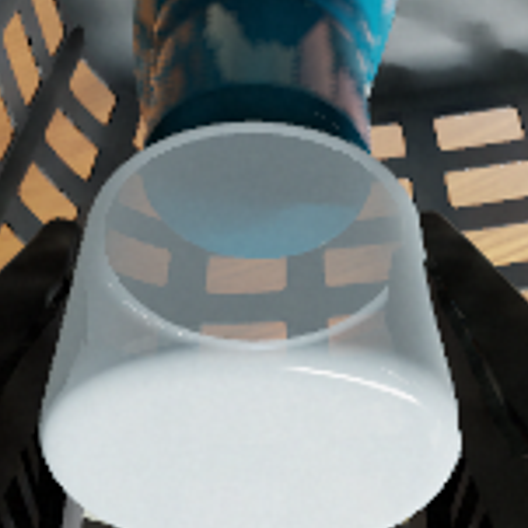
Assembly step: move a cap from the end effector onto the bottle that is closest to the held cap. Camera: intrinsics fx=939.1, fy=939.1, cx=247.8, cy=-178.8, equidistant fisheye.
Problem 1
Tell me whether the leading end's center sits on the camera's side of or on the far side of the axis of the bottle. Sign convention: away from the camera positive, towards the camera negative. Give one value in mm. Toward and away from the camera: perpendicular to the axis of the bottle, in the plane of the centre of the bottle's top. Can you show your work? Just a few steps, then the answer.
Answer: Leading end at x=253, y=248, bottle at x=256, y=184
Gap along the axis ≈ 11.7 mm
Pushed straight on, it lands at x=257, y=174
Its miss has a component of 10.4 px towards the camera
Scale that way ≈ 6.84 px/mm
Offset = 10.4 / 6.84 = 1.5 mm
Final answer: -1.5
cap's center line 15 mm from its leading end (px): x=251, y=363
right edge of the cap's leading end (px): x=419, y=248
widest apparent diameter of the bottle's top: 233 px
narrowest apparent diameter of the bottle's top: 173 px
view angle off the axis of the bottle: 41 deg
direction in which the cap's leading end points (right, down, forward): [0.02, -0.32, 0.95]
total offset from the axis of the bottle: 1.5 mm
